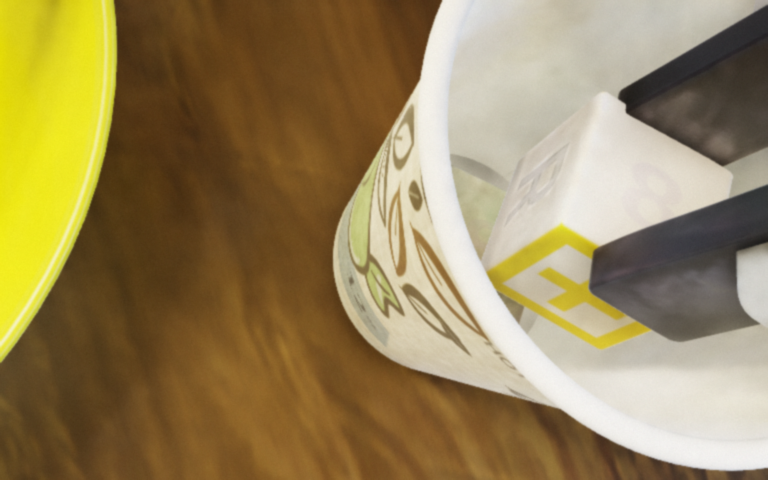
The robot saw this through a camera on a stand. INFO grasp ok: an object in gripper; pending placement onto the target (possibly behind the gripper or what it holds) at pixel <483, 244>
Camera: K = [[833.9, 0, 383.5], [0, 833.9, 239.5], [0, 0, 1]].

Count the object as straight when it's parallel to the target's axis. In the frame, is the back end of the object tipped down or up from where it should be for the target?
up
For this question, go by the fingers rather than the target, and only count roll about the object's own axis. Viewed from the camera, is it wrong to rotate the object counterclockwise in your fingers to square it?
No
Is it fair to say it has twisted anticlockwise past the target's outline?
No
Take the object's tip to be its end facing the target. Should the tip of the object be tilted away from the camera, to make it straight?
Yes
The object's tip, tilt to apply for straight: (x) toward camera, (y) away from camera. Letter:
y
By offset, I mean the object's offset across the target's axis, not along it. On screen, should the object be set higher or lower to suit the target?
higher
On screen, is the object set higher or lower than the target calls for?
lower
